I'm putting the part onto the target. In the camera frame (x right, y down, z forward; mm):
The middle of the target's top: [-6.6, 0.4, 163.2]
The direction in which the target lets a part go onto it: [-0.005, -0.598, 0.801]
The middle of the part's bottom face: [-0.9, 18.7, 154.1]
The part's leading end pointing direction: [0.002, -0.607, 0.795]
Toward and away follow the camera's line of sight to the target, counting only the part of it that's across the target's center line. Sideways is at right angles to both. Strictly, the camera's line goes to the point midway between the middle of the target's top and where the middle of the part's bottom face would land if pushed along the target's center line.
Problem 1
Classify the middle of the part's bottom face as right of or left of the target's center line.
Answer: right
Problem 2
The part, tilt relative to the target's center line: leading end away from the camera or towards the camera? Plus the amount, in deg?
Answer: towards, 1°
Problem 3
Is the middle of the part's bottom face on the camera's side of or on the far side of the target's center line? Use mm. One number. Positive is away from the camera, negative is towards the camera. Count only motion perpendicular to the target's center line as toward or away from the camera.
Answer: 9.0
